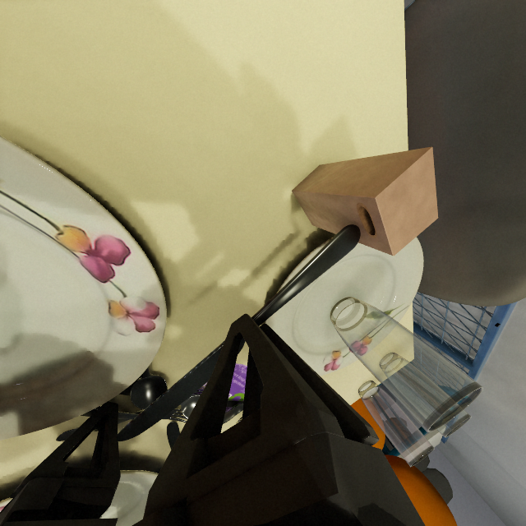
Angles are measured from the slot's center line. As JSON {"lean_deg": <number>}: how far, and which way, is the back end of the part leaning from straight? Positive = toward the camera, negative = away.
{"lean_deg": 3}
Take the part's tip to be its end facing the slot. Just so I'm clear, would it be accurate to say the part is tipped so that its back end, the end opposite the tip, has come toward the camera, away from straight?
Yes
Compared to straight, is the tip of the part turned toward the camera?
No
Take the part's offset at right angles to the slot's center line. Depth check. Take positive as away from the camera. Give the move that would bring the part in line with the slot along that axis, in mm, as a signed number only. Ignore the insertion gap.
-12.9
